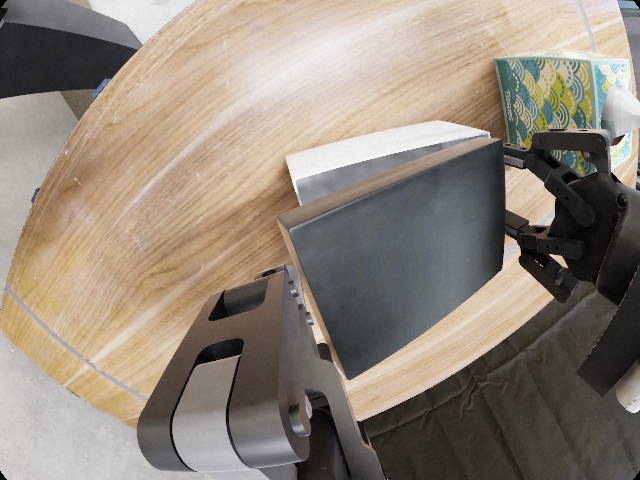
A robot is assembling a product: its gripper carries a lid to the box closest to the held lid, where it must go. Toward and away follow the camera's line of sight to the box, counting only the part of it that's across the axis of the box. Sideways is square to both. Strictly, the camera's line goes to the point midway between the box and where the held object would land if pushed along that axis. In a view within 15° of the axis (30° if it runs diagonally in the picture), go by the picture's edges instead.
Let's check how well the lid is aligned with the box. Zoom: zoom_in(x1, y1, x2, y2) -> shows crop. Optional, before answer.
zoom_in(190, 50, 580, 440)
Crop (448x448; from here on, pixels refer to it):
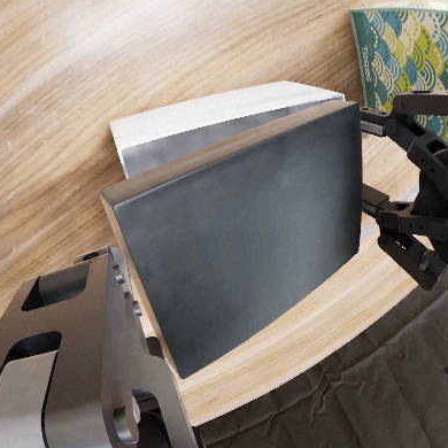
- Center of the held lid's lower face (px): [259, 225]
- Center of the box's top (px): [255, 193]
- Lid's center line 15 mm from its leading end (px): [277, 234]
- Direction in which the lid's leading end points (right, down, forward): [-0.39, -0.31, 0.87]
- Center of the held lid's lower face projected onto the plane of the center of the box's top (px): [240, 202]
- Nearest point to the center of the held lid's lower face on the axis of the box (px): [277, 214]

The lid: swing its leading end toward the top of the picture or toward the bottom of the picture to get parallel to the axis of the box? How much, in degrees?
Up, 16°

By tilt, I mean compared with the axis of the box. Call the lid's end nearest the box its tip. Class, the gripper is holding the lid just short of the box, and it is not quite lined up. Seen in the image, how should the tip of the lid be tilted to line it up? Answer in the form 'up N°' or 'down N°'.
up 16°

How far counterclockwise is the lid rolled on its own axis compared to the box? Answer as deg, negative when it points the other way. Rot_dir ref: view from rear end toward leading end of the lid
1

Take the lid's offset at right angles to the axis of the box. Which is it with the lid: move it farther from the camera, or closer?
Move it farther from the camera, 3.7 mm.

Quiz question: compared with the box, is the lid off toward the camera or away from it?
Toward it

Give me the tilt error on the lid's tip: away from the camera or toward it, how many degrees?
Toward the camera, 5°

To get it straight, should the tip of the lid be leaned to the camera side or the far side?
Lean it 5° to the far side.

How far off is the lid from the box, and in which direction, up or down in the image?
11.8 mm down

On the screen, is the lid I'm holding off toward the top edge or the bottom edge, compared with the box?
bottom
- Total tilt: 17°
